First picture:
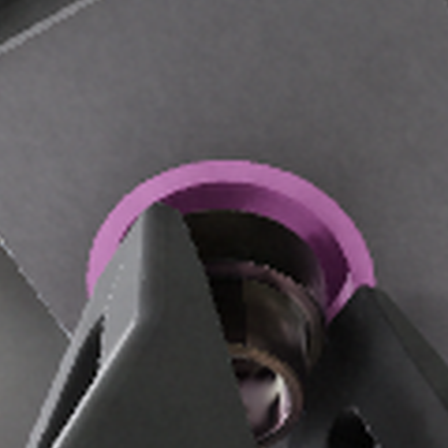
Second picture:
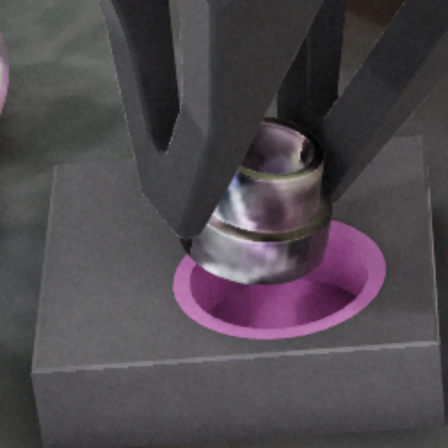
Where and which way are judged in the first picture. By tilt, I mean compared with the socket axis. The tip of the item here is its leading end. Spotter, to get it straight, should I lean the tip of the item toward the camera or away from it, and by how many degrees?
Away from the camera, 11°
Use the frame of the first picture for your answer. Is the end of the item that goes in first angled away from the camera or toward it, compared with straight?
toward
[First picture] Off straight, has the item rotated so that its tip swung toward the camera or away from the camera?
Toward the camera
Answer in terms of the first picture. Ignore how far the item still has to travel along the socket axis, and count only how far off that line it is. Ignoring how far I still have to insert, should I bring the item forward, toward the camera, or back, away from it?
I should bring it back.
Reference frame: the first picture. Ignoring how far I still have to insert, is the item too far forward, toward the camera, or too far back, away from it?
It's too far forward.
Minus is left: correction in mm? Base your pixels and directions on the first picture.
1 mm
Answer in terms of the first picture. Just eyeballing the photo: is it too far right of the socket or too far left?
It's too far left.
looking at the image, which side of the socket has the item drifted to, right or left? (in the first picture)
left
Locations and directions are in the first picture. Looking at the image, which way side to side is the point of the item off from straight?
Left
